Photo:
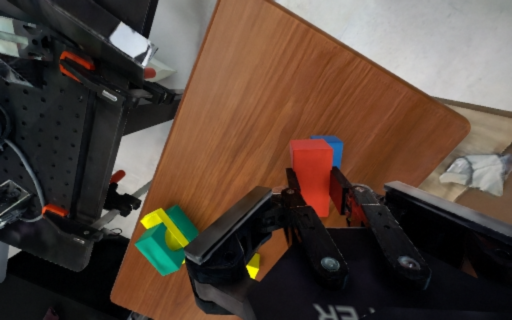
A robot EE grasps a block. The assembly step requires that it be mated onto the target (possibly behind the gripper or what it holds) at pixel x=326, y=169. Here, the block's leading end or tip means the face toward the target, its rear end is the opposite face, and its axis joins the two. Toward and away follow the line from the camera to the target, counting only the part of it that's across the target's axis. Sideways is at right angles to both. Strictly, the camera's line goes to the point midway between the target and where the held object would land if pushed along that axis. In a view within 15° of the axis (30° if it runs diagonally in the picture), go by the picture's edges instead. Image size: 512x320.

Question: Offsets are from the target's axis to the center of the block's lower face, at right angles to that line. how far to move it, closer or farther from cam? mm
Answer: farther, 23.3 mm
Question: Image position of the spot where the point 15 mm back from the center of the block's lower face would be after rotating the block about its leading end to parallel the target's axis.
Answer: (308, 177)
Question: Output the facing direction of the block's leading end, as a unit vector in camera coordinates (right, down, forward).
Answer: [0.06, -0.35, 0.93]
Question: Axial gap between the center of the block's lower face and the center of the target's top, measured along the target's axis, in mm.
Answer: 30.6 mm
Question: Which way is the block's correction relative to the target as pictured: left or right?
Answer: Right
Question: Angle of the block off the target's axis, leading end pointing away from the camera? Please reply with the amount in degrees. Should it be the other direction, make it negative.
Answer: -1
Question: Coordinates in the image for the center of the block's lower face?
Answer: (305, 170)
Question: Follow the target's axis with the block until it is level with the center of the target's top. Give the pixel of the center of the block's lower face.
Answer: (301, 159)
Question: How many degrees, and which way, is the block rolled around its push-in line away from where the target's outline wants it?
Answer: 2° counterclockwise.
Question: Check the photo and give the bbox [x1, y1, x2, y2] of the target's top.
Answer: [310, 142, 344, 194]
